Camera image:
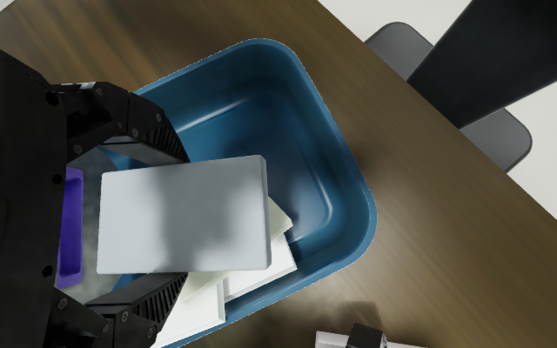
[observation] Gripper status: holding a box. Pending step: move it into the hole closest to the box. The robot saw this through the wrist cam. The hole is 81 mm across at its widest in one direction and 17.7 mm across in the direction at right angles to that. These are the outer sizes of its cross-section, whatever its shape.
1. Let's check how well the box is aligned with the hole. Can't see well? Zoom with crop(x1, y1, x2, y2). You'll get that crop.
crop(20, 18, 350, 348)
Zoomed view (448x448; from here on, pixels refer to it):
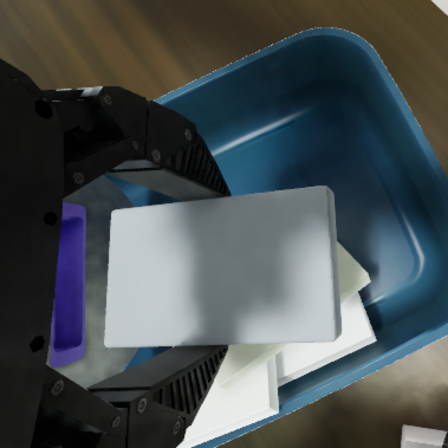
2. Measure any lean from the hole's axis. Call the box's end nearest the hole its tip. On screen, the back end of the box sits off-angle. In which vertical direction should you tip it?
Up
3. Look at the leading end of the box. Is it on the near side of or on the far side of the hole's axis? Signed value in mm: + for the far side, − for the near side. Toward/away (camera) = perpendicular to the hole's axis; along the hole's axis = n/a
-0.7
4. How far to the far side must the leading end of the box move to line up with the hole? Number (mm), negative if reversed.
0.7
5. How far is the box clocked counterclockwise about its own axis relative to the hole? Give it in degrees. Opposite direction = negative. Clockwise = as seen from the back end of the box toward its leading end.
-1
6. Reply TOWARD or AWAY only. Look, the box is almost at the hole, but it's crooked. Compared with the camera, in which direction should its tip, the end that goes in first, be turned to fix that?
TOWARD
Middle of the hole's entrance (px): (69, 280)
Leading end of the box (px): (118, 276)
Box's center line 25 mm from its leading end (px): (153, 273)
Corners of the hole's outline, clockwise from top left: (56, 213), (83, 217), (82, 345), (53, 353)
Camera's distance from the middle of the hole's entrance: 26.5 cm
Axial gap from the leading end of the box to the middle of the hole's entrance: 32.2 mm
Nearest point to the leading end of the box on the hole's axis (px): (118, 274)
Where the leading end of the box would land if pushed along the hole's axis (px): (68, 282)
